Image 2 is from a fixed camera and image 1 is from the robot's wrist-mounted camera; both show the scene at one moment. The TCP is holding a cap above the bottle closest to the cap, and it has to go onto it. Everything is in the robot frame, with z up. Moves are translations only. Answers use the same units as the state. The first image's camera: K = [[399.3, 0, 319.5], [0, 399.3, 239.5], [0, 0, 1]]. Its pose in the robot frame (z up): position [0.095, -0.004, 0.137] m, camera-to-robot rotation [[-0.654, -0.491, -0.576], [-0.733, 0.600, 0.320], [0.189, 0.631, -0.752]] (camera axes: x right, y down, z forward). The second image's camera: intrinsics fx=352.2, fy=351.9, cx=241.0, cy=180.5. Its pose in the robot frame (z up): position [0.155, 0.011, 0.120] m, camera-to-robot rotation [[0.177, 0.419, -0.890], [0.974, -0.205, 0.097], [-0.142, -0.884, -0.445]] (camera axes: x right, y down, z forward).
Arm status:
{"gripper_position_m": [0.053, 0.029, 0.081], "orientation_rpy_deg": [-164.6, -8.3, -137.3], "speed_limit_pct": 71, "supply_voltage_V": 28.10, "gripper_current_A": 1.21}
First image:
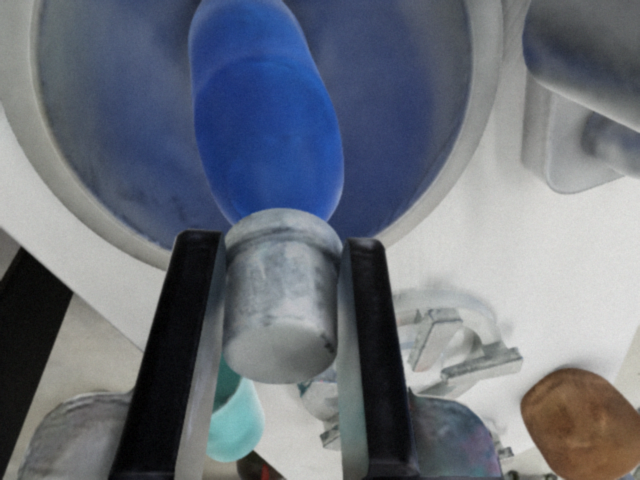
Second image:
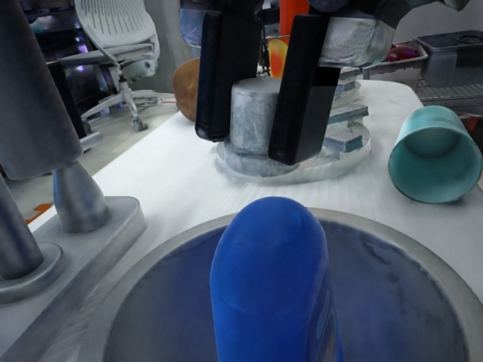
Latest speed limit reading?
71%
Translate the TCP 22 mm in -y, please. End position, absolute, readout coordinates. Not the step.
[0.053, 0.007, 0.081]
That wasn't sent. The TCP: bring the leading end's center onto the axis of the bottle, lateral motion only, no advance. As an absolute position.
[0.049, 0.029, 0.081]
